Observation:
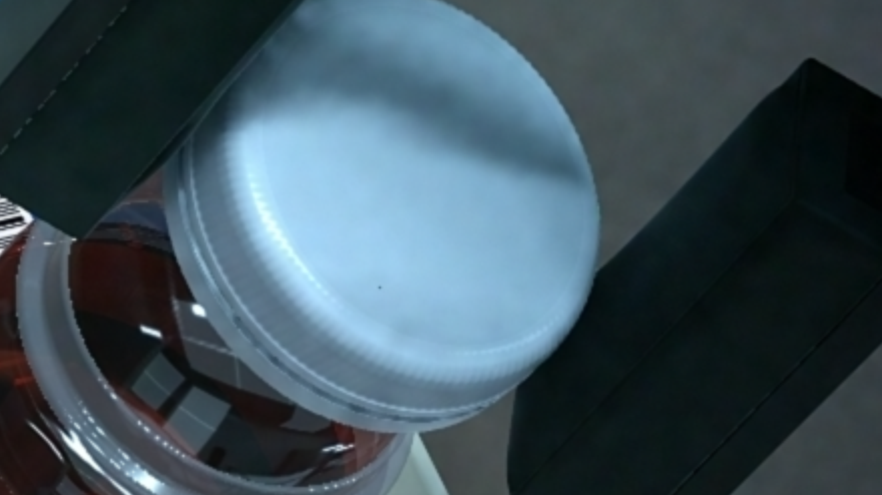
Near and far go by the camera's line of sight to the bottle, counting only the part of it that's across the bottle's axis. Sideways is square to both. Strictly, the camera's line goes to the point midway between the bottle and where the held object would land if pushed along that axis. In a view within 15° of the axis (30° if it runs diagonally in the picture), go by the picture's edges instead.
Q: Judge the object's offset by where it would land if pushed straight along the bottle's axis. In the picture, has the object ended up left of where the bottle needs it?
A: No
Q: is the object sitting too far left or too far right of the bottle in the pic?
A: too far right
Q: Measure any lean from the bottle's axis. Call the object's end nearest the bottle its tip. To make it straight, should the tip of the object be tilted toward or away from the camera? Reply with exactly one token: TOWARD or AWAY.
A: TOWARD
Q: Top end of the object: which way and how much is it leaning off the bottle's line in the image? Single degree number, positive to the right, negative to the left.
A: 7°
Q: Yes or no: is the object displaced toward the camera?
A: No
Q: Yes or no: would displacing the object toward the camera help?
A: Yes
